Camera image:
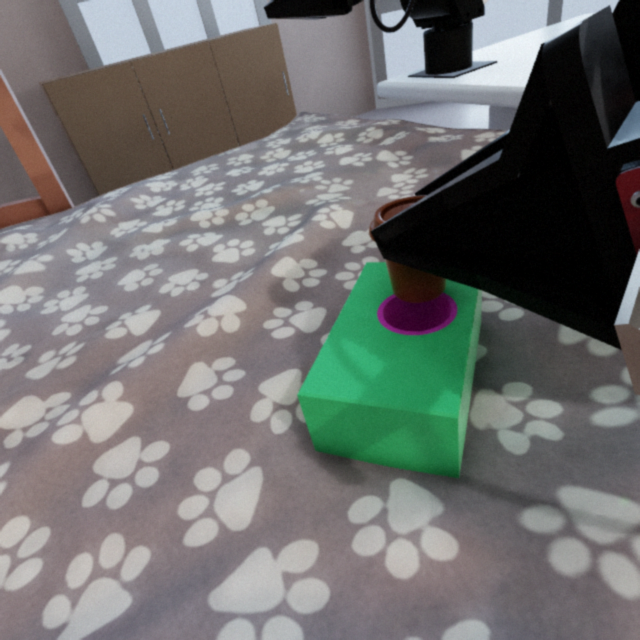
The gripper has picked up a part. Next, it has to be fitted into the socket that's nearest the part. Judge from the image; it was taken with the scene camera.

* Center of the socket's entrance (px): [416, 310]
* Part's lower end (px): [419, 290]
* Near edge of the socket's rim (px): [417, 331]
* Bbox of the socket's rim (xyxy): [382, 291, 451, 331]
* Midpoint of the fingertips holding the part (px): [400, 227]
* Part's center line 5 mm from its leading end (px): [418, 278]
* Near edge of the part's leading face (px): [420, 304]
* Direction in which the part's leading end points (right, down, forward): [0.21, 0.80, 0.56]
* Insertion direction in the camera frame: [0.19, 0.79, 0.58]
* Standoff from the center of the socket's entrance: 2.1 mm
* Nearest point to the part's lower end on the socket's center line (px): [416, 305]
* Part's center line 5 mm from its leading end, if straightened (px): [418, 278]
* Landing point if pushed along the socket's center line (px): [419, 294]
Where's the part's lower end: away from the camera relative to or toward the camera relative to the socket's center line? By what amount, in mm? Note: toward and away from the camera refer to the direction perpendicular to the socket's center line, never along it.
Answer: Away, 9.9 mm
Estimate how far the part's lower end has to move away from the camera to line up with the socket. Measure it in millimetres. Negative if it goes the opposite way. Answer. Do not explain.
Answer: -9.9
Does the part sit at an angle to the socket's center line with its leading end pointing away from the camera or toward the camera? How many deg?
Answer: Toward, 2 deg
